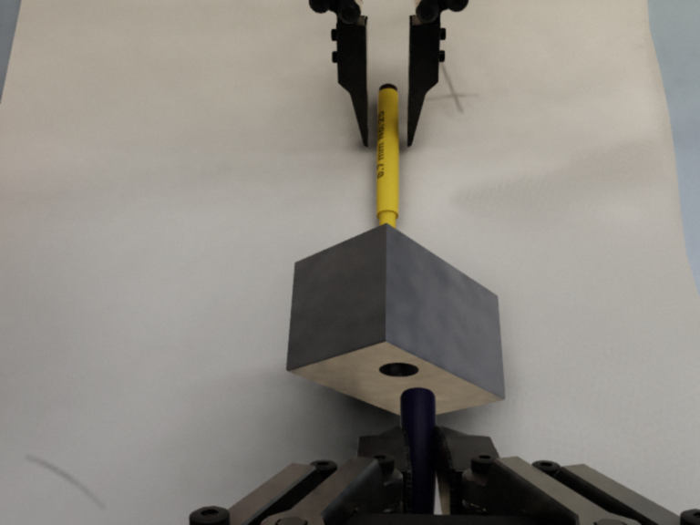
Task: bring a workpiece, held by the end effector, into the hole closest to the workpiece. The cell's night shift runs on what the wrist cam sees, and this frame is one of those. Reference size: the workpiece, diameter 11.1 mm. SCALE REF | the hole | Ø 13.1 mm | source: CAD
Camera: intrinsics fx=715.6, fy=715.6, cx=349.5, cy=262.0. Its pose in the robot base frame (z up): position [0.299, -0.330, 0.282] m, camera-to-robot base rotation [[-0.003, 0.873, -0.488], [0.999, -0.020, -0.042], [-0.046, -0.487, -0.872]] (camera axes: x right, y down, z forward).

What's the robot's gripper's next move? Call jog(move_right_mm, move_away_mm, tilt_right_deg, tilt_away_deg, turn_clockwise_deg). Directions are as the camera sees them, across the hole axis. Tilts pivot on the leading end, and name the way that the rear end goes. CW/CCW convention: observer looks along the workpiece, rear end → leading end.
jog(-6.1, 3.7, 0, 8, 0)
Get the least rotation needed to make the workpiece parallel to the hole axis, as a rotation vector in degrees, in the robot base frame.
[0, 8, 0]
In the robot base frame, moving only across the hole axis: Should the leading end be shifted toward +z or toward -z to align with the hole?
-z
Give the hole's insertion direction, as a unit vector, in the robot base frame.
[-1.00, 0.03, 0.00]
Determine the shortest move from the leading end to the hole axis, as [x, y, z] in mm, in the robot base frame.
[-0.2, -6.0, -3.9]
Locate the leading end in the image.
[417, 394]
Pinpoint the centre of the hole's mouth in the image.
[398, 369]
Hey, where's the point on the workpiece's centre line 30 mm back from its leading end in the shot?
[419, 488]
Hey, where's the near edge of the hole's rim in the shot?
[398, 362]
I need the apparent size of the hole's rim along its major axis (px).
40 px
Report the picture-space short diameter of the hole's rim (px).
14 px
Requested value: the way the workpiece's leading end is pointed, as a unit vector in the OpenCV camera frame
[0.04, -0.80, 0.60]
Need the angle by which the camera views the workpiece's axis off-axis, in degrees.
64 degrees
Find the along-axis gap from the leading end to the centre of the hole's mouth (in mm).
9.7 mm
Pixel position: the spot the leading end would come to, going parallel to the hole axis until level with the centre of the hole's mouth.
[417, 366]
